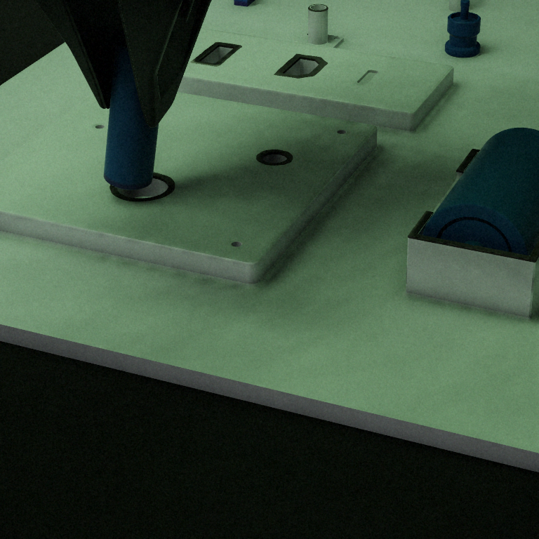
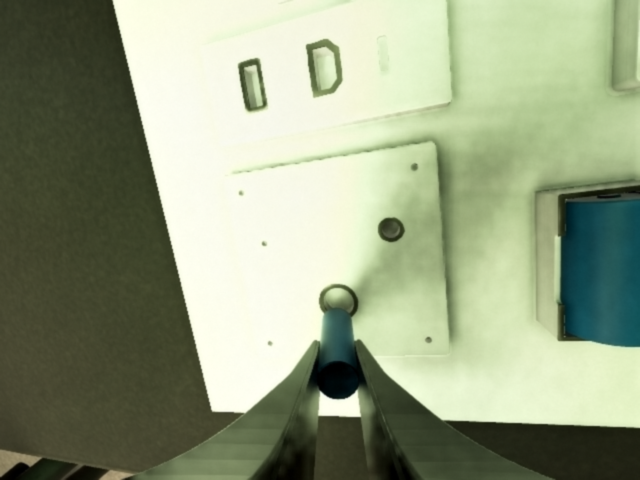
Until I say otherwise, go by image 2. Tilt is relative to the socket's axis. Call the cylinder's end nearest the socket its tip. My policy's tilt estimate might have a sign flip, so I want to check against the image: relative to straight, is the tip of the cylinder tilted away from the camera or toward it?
The tip is tilted away from the camera.

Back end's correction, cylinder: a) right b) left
b

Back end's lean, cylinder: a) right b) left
a

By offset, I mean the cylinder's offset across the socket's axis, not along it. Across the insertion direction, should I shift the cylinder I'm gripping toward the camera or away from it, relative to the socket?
I should shift it toward the camera.

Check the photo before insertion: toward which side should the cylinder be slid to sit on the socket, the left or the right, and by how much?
The left, 2.3 mm

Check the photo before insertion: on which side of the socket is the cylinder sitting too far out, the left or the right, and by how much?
The right, 2.3 mm
